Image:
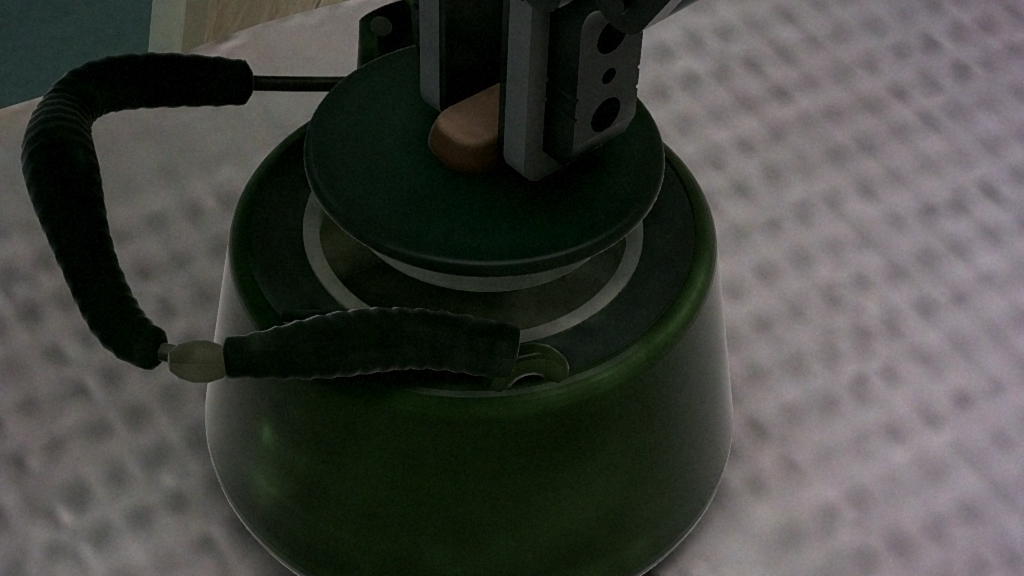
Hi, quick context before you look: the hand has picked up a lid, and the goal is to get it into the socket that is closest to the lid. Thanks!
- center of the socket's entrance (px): [473, 223]
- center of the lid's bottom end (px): [482, 202]
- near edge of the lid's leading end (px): [480, 295]
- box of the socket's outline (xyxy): [318, 122, 626, 334]
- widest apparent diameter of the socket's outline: 308 px
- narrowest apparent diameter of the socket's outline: 211 px
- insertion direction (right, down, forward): [-0.03, 0.71, 0.70]
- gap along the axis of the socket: 2.5 mm
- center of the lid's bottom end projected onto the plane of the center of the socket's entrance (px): [482, 213]
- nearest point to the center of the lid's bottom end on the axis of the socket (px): [473, 212]
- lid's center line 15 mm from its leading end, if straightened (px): [484, 137]
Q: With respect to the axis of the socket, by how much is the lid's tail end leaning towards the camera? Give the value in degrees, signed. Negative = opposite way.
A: -1
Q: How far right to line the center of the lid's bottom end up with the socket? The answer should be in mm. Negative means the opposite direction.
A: -1.6
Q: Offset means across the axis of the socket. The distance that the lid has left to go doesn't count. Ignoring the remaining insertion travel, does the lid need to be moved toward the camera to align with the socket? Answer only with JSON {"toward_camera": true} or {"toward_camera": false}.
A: {"toward_camera": true}
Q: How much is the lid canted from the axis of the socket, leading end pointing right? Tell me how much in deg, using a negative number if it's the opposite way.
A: -1
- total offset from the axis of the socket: 3.0 mm
